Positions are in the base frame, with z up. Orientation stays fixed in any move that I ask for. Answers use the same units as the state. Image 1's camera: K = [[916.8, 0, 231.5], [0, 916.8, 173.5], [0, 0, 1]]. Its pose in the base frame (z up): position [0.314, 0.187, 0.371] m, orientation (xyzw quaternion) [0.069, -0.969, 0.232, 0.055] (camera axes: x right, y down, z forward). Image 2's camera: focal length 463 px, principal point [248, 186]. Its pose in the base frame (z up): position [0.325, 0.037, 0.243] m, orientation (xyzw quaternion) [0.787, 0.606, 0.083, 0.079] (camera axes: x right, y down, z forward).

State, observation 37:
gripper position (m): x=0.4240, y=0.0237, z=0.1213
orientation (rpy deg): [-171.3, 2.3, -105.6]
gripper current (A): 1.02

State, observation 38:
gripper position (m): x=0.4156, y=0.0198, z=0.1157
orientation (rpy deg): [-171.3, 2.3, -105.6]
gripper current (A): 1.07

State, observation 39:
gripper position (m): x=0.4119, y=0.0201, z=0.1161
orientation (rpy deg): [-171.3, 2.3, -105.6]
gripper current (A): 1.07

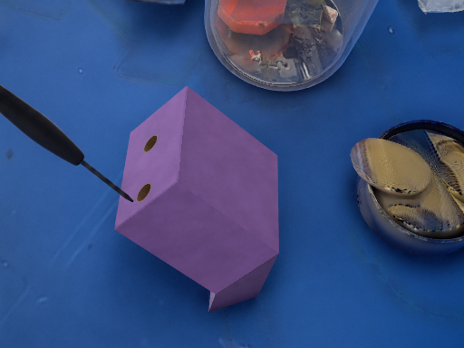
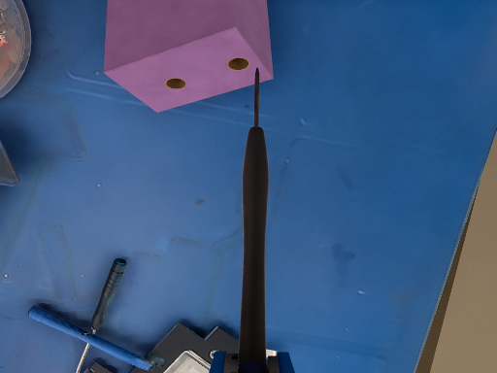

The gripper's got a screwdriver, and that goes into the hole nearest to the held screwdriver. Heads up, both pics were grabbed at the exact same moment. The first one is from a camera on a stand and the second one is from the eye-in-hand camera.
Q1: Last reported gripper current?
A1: 1.07 A
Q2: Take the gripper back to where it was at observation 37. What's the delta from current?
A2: x=0.0121, y=0.0036, z=0.0052
